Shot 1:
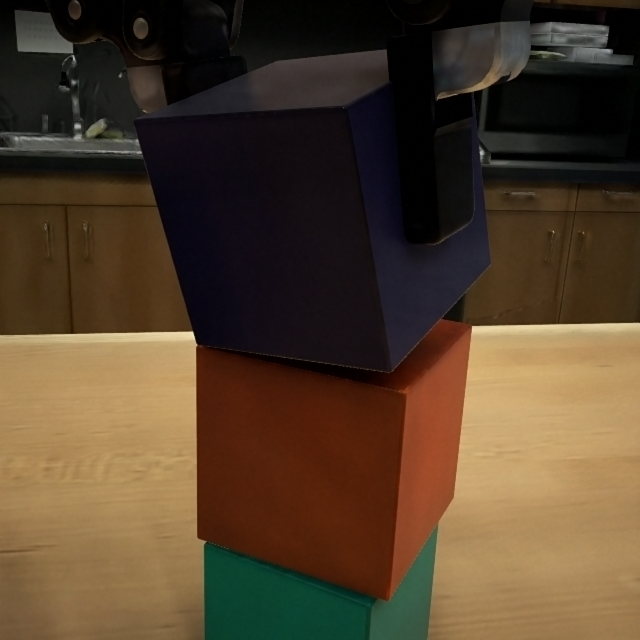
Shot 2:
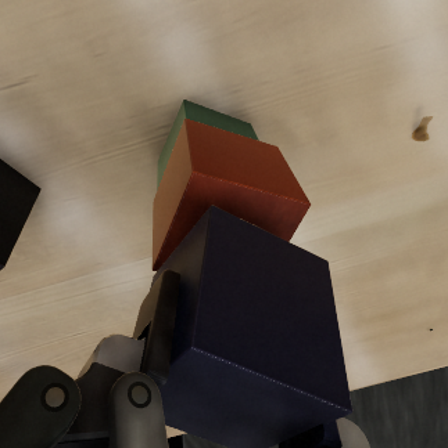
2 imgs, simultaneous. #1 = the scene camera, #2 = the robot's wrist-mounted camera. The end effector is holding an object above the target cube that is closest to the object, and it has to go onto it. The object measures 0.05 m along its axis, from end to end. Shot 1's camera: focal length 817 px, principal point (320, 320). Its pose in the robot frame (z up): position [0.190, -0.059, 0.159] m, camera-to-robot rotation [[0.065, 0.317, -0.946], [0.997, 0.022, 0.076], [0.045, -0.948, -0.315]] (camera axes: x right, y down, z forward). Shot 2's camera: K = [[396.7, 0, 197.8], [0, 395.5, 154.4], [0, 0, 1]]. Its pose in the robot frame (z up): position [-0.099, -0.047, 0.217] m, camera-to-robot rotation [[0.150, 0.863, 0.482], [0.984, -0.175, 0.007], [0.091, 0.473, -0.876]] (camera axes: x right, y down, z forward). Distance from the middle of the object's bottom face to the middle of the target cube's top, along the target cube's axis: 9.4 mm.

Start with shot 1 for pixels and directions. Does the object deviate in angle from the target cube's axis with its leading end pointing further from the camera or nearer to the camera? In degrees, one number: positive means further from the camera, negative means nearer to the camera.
+8
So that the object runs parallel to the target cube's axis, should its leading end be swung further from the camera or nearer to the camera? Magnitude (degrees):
8° nearer
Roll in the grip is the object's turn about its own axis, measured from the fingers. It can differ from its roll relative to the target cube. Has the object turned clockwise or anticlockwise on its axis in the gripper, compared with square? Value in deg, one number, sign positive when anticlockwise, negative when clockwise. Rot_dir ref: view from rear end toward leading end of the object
-2
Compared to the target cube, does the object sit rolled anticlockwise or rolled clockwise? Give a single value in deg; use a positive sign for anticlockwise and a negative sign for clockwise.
-8
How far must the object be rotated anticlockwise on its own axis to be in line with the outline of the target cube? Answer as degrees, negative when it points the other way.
+8
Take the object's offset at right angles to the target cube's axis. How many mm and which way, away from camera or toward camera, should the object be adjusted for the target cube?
6.9 mm away from the camera.
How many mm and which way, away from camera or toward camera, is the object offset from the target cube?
6.9 mm toward the camera.
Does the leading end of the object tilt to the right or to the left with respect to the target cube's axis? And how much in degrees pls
13° right
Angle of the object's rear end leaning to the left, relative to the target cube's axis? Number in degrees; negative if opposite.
+13
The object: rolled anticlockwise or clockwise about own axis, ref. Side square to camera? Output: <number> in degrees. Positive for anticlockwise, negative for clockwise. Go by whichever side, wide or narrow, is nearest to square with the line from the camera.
-35
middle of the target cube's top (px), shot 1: (342, 333)
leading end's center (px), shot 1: (347, 304)
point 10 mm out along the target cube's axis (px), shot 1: (344, 293)
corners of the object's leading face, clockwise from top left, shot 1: (195, 345), (316, 255), (492, 265), (391, 374)
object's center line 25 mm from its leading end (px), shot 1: (326, 199)
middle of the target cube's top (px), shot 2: (229, 238)
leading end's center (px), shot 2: (235, 268)
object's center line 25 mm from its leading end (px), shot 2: (231, 328)
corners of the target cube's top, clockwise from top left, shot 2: (192, 171), (313, 204), (259, 293), (150, 271)
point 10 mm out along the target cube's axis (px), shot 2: (233, 256)
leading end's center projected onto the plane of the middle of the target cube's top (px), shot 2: (231, 251)
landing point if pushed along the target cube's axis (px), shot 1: (345, 343)
